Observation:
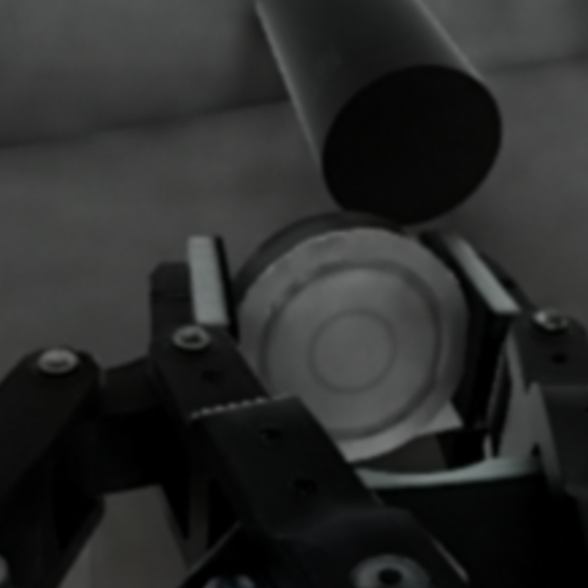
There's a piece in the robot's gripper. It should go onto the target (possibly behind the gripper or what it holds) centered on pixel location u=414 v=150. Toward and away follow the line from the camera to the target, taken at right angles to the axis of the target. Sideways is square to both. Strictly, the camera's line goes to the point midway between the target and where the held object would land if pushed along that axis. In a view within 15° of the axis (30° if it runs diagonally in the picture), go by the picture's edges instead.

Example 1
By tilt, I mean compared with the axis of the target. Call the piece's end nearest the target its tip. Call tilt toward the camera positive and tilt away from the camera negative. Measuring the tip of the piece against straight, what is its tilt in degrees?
-22°
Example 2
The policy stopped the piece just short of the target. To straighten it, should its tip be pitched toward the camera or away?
Its tip should be pitched toward the camera.
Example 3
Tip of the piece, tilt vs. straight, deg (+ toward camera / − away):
-22°
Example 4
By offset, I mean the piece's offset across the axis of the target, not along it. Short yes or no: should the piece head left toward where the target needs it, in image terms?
No
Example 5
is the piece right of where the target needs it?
no
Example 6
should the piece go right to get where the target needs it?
yes
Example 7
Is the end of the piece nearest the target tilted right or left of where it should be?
left
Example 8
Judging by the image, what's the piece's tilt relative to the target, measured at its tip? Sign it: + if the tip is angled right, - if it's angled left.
-8°
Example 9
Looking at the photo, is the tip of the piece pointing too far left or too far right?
It's pointing too far left.
